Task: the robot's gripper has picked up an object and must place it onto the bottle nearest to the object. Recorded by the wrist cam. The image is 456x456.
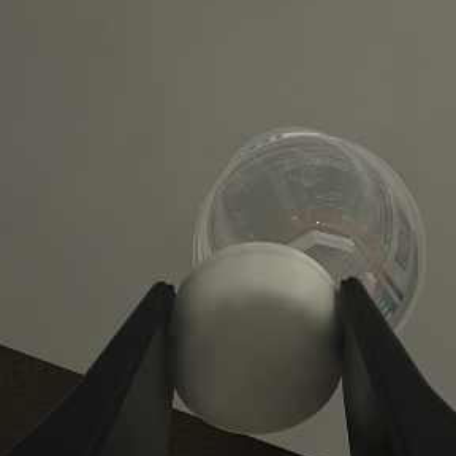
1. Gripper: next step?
Swing the object's tail end 17° up in the image, pivoting on its leading end. Move the object 1.38 cm right and 0.40 cm down in the image. Then push it straight on.

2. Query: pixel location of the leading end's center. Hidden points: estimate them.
(257, 319)

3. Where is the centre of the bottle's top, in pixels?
(323, 290)

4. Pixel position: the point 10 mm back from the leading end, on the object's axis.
(256, 355)

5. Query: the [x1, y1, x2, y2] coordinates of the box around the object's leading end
[171, 241, 343, 393]

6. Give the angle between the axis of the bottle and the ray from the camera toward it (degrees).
13°

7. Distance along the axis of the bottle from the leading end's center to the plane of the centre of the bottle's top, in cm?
Can't tell exactly from nearly end-on: roughly 2.60 to 4.40 cm. A look from the side would help.

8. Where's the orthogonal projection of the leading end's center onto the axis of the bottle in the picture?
(340, 342)

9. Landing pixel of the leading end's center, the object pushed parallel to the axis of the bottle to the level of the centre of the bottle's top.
(259, 272)

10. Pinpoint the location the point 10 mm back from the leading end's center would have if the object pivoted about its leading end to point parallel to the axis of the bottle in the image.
(257, 336)

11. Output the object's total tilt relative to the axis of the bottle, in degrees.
17°
